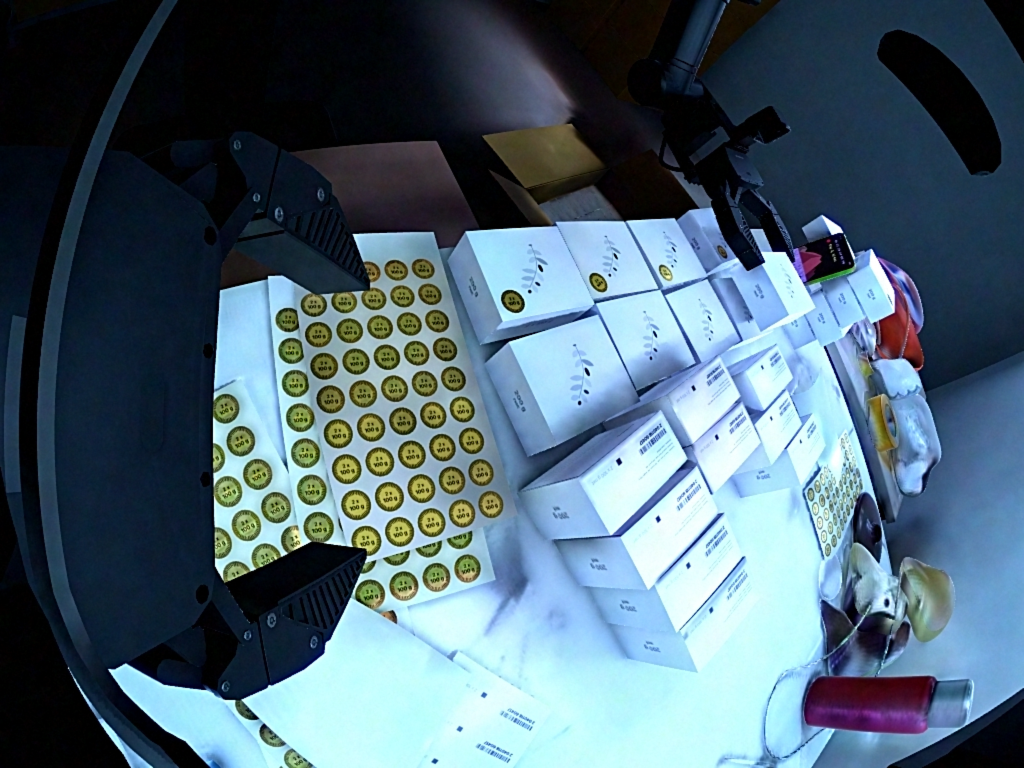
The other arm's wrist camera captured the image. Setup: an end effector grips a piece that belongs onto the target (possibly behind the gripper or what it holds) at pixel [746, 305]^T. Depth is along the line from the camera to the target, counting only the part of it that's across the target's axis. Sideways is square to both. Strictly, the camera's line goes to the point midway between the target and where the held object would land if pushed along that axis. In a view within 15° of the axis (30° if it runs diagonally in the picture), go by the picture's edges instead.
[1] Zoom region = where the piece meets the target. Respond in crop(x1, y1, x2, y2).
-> crop(670, 230, 810, 370)
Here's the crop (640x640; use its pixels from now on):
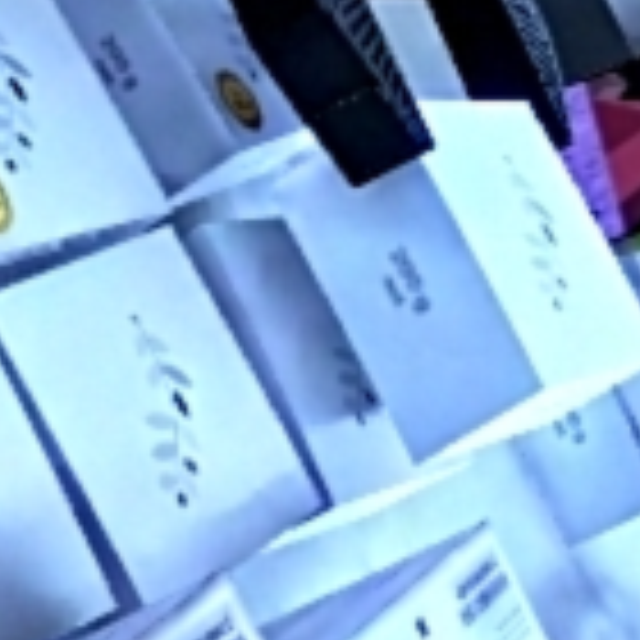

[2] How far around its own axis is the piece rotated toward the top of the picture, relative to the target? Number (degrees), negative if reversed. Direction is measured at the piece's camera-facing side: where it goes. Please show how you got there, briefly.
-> Across its leading end, its midline runs from (347, 182) to (487, 443)
Matched to the target, that would run from (347, 182) to (487, 443)
So it's rolled about 0°
So: 0

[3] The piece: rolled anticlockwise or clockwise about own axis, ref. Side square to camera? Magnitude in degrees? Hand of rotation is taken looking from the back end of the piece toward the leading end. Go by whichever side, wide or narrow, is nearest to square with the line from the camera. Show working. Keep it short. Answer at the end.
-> Across its leading end, its midline runs from (347, 182) to (487, 443)
Square to the camera, that would run from (338, 184) to (495, 439)
So it's rolled about 9° clockwise
So: 9° clockwise

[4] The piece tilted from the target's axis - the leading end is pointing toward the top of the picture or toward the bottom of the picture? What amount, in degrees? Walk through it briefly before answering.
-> Leading end at (418, 310)
30 mm back along its center line: (494, 261)
If it were straight, that would be at (497, 265)
The difference has a component of 5.6 px toward the top of the picture
At about 3.54 px/mm, that's 5.6 / 3.54 = 1.6 mm
Its back end leans asin(1.6 / 30) = 3° that way, so its leading end points toward the bottom of the picture
So: 3° down

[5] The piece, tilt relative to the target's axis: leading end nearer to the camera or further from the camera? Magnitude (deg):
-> 0°

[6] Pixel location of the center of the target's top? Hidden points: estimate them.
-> (350, 347)

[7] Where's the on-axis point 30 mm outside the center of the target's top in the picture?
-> (427, 303)

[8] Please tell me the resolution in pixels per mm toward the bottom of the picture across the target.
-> 3.4

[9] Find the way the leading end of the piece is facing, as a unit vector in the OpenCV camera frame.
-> [-0.42, 0.36, 0.83]

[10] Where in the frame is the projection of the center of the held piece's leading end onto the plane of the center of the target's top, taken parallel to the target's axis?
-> (360, 343)
